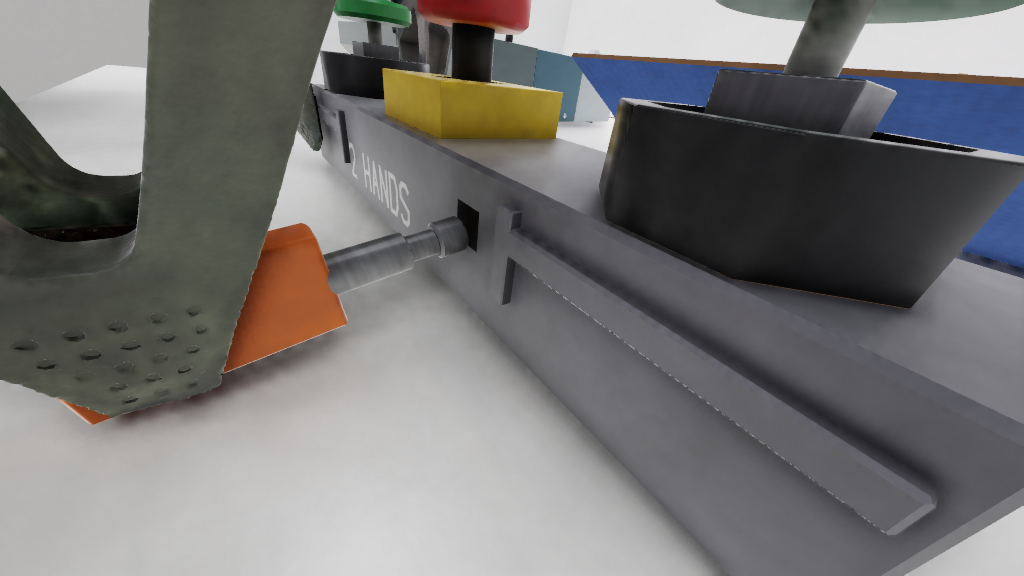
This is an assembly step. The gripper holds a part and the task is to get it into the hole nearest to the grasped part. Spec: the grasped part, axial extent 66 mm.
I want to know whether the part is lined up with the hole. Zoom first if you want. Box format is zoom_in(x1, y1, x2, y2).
zoom_in(290, 120, 490, 320)
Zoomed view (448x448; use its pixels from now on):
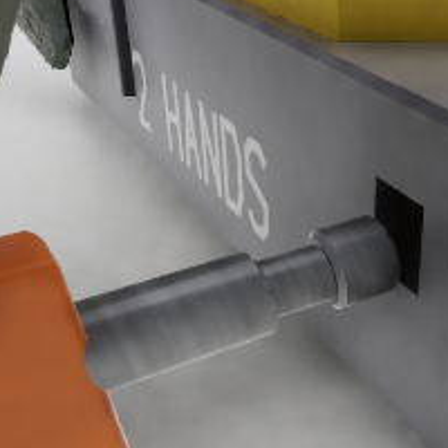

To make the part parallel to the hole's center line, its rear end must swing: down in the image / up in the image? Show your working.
Leading end at [382, 252]
30 mm back along its center line: [69, 354]
If it were straight, that would be at [54, 309]
The difference has a component of 47.8 px down in the image
At about 12.34 px/mm, that's 47.8 / 12.34 = 3.9 mm
Its rear end leans asin(3.9 / 30) = 7° that way, so its leading end points up in the image
=> up

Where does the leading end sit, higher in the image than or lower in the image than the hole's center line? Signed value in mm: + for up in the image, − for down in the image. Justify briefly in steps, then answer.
Leading end at [382, 252], hole at [397, 235]
Gap along the axis ≈ 1.4 mm
Pushed straight in, it lands at [394, 250]
Its miss has a component of 13.7 px down in the image
Scale that way ≈ 9.98 px/mm
Offset = 13.7 / 9.98 = 1.4 mm
=> -1.4

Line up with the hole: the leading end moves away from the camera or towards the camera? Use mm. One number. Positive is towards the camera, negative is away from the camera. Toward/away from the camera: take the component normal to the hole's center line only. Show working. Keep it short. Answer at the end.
Leading end at [382, 252], hole at [397, 235]
Gap along the axis ≈ 1.4 mm
Pushed straight in, it lands at [394, 250]
Its miss has a component of 5.2 px away from the camera
Scale that way ≈ 4.6 px/mm
Offset = 5.2 / 4.6 = 1.1 mm
=> +1.1

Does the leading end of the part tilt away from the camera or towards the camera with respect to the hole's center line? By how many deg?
towards, 2°

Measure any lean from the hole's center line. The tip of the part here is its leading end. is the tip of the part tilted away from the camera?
no

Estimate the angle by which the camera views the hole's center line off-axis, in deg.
62°

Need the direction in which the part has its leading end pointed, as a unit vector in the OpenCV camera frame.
[0.80, -0.36, 0.48]

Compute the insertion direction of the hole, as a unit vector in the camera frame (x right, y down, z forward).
[0.81, -0.24, 0.54]

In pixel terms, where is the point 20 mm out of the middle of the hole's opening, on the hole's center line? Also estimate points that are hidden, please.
[196, 268]
